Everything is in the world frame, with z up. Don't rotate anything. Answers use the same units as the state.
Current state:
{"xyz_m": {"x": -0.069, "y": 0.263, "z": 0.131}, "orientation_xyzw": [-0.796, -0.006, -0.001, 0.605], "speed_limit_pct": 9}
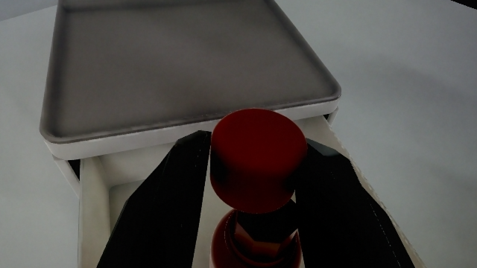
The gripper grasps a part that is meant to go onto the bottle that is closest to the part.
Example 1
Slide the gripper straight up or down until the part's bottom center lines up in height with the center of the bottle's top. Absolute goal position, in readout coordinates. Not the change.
{"x": -0.069, "y": 0.263, "z": 0.114}
